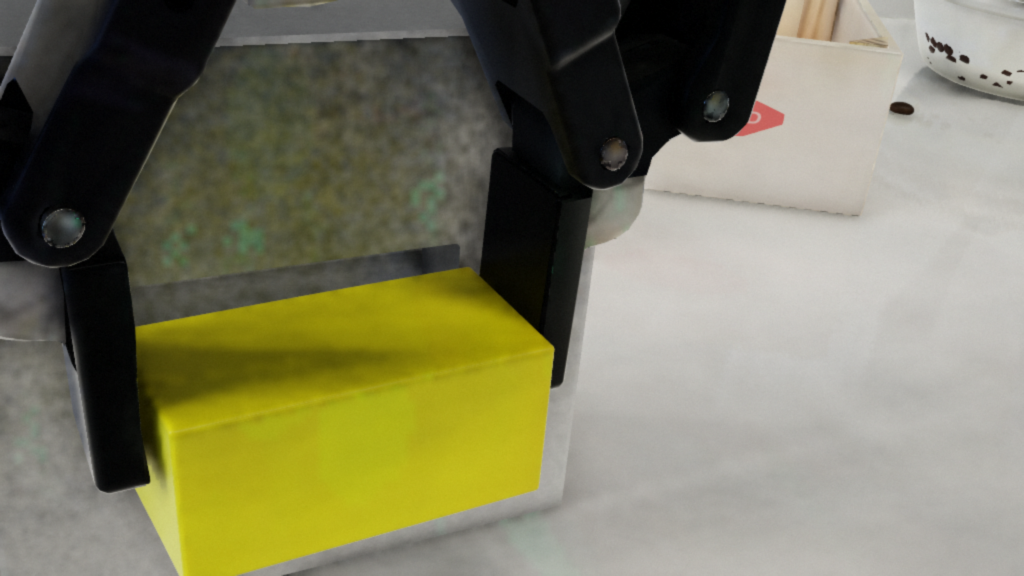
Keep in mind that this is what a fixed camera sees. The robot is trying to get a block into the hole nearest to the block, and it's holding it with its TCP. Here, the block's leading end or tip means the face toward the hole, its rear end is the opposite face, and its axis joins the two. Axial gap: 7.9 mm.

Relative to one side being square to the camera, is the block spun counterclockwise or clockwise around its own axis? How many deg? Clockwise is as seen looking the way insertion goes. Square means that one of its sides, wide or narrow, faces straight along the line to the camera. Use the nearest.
Clockwise, 25°
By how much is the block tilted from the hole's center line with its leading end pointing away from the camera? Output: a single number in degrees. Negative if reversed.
-3
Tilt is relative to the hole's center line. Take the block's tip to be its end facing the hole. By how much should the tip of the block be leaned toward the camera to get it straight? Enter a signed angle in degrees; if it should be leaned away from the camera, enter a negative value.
-3°
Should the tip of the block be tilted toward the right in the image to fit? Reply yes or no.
yes
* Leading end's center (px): (305, 366)
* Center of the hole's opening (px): (293, 342)
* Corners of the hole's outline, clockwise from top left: (97, 290), (463, 242), (453, 384), (114, 449)
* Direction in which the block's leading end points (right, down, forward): [-0.47, -0.48, 0.74]
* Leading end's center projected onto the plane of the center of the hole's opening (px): (292, 343)
